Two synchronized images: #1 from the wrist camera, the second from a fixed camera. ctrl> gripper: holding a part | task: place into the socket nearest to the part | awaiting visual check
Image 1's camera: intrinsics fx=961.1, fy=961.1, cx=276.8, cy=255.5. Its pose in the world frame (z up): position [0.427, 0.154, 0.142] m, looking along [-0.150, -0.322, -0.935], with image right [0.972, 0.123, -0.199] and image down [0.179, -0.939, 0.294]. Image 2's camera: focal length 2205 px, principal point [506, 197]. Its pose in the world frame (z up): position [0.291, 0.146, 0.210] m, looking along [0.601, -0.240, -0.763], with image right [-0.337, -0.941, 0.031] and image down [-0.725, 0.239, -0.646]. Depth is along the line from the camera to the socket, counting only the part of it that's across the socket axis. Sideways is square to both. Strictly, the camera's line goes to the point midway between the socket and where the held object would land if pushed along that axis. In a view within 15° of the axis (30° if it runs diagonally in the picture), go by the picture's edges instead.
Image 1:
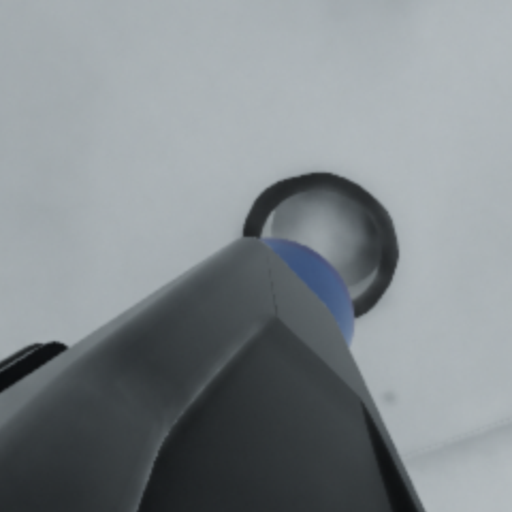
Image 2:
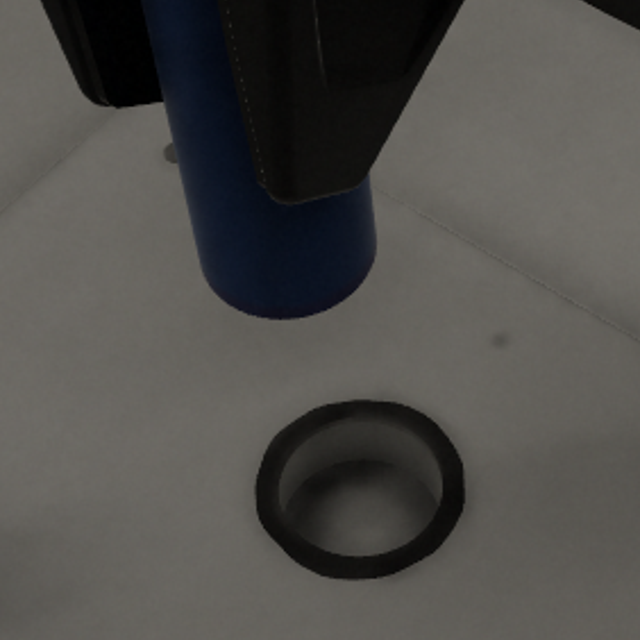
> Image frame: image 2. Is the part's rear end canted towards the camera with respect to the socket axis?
Yes

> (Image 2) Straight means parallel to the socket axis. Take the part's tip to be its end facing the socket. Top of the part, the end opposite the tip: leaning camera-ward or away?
Camera-ward

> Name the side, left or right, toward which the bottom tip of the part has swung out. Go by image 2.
right

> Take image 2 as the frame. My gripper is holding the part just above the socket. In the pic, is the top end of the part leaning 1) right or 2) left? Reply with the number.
2
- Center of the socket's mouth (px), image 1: [319, 250]
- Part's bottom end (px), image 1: [274, 316]
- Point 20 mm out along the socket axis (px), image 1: [293, 298]
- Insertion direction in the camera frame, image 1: [0.20, -0.29, 0.93]
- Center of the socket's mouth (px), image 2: [360, 485]
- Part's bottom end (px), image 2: [288, 249]
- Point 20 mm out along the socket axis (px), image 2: [356, 372]
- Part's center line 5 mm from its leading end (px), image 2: [283, 216]
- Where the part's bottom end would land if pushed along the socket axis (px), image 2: [305, 491]
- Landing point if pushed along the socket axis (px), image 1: [333, 213]
